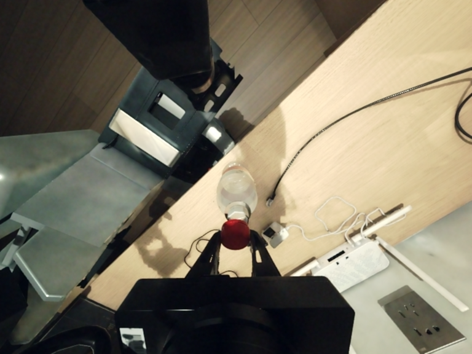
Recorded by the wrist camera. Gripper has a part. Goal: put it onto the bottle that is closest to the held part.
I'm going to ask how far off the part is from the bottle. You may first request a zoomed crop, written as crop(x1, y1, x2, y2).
crop(170, 190, 270, 290)
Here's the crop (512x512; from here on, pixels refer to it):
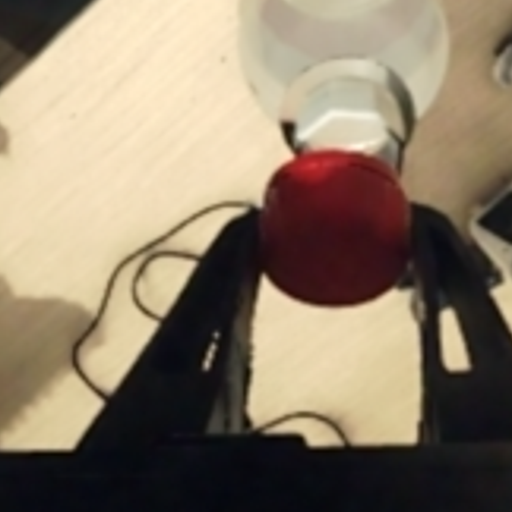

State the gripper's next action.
Swing the part's tail end 13 degrees to the near side, pivoting on its leading end. Move the part 0.004 m right and 0.005 m to the near side. Then slide it straight on.
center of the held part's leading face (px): x=334, y=198
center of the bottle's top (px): x=349, y=159
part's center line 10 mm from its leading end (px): x=334, y=239
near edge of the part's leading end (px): x=331, y=148
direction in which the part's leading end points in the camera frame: [-0.01, -0.52, 0.85]
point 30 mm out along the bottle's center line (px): x=355, y=257
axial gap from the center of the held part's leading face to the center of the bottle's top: 0.007 m
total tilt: 13 degrees
